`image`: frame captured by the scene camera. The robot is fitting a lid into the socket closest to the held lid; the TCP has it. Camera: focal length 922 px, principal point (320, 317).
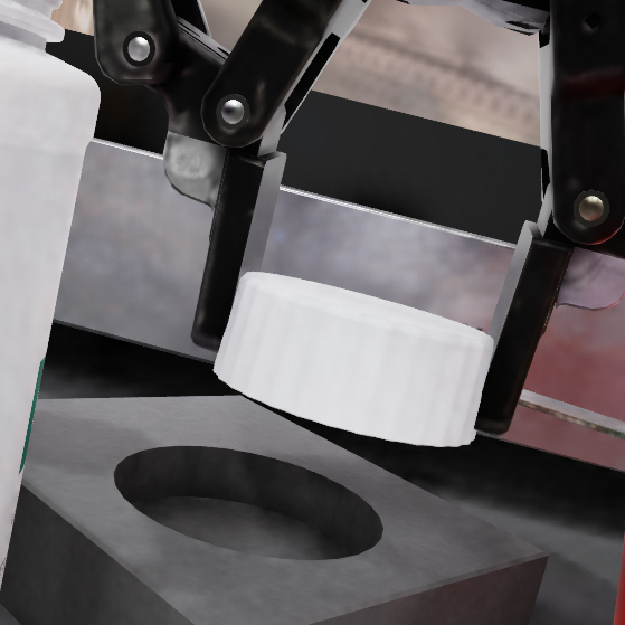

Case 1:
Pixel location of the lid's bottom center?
(343, 401)
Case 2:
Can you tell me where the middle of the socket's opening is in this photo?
(250, 496)
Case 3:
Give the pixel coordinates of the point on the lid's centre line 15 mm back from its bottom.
(363, 326)
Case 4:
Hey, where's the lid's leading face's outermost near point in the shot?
(342, 430)
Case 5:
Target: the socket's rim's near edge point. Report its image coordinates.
(231, 550)
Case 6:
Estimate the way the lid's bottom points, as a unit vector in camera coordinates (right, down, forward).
[-0.25, 0.96, 0.10]
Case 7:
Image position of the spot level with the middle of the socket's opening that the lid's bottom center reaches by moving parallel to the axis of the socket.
(317, 506)
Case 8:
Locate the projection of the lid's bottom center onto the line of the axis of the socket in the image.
(276, 389)
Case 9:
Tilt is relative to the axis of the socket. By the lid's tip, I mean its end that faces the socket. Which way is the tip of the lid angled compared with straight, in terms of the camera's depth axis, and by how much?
Toward the camera, 3°
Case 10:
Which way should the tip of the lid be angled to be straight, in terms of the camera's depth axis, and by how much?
Away from the camera, 3°
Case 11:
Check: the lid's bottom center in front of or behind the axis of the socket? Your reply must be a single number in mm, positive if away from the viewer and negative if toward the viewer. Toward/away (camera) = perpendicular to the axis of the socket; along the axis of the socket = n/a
3.4
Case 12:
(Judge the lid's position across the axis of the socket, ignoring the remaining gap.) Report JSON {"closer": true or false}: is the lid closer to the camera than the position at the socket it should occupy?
{"closer": false}
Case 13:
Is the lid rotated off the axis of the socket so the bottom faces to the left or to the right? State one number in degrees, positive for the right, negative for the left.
-1
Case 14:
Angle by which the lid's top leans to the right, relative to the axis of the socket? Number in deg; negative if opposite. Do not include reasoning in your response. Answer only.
1
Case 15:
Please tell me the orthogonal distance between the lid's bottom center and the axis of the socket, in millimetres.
13.4 mm
